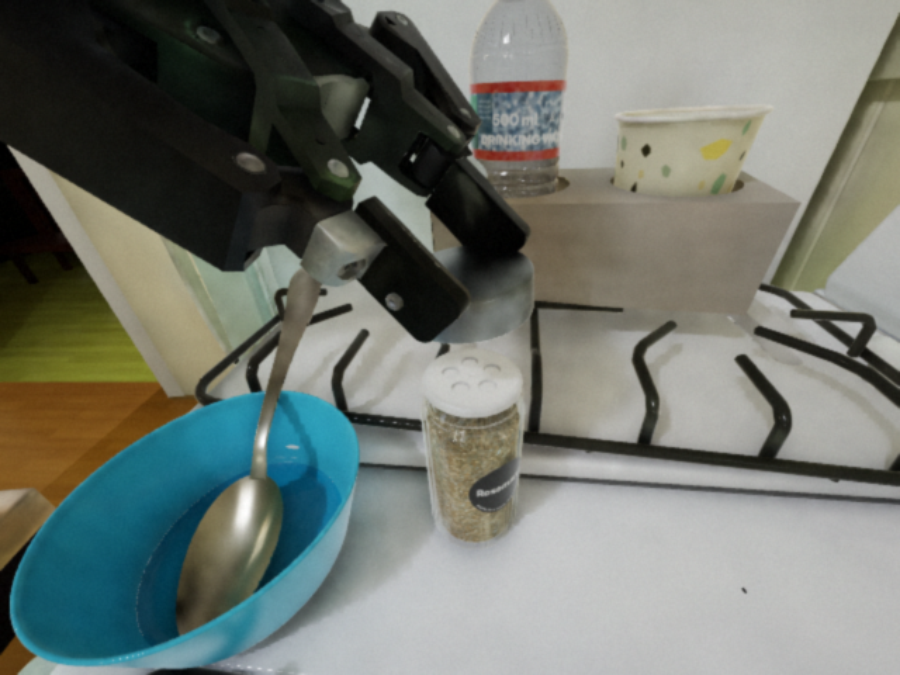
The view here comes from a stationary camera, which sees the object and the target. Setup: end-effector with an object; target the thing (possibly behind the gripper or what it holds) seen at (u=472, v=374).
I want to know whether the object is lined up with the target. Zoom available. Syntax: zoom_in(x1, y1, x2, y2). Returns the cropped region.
zoom_in(340, 210, 600, 470)
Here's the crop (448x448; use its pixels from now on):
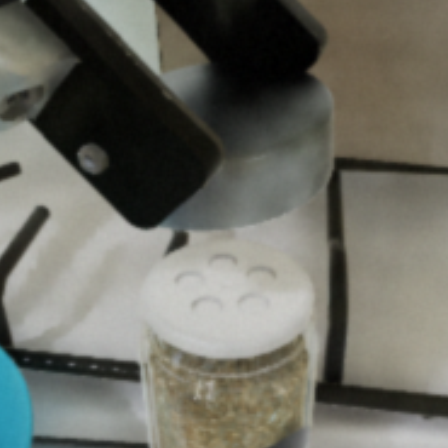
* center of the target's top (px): (226, 284)
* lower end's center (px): (220, 167)
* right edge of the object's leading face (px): (332, 156)
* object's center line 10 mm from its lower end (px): (214, 122)
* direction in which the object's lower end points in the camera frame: [0.13, 0.81, 0.57]
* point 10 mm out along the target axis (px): (226, 248)
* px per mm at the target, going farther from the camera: 2.8
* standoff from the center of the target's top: 29.3 mm
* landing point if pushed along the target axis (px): (221, 281)
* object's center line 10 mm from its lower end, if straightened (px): (219, 121)

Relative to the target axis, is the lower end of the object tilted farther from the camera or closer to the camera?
farther

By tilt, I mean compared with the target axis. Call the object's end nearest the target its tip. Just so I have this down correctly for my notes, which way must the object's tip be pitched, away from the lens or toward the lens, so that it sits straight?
Toward

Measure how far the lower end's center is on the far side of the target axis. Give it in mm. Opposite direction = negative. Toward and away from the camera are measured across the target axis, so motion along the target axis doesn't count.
1.2

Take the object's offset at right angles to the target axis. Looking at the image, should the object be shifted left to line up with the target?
No

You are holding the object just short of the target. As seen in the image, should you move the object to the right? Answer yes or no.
Yes
